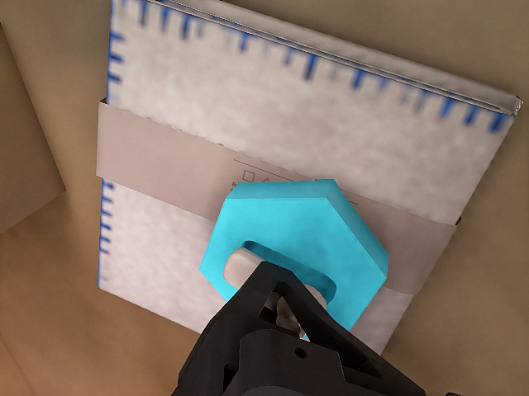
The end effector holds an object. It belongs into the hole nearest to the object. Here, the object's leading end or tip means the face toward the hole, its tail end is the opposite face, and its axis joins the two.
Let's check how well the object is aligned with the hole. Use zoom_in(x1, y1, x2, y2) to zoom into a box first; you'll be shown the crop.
zoom_in(190, 170, 400, 380)
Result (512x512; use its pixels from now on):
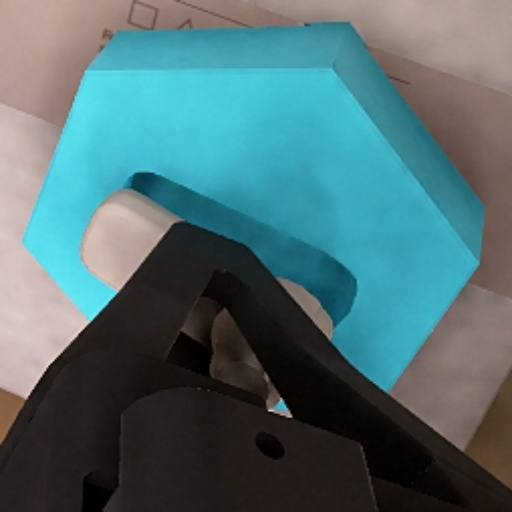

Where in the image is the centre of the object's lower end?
(213, 277)

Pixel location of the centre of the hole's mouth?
(233, 254)

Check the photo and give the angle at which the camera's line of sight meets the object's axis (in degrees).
38.8°

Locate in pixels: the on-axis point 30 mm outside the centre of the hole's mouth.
(187, 364)

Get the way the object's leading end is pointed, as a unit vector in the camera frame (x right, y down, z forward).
[0.39, -0.35, 0.85]

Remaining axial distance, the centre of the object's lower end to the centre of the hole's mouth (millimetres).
8.6 mm

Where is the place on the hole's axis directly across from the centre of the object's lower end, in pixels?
(221, 282)

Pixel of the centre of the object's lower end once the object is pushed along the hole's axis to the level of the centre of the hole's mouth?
(225, 249)

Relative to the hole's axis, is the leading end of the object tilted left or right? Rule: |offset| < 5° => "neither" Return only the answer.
right

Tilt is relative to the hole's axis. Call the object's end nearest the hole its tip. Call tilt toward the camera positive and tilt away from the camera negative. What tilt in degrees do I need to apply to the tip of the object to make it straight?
+3.0°

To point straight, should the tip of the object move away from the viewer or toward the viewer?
toward

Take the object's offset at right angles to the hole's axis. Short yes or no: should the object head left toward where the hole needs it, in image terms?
No
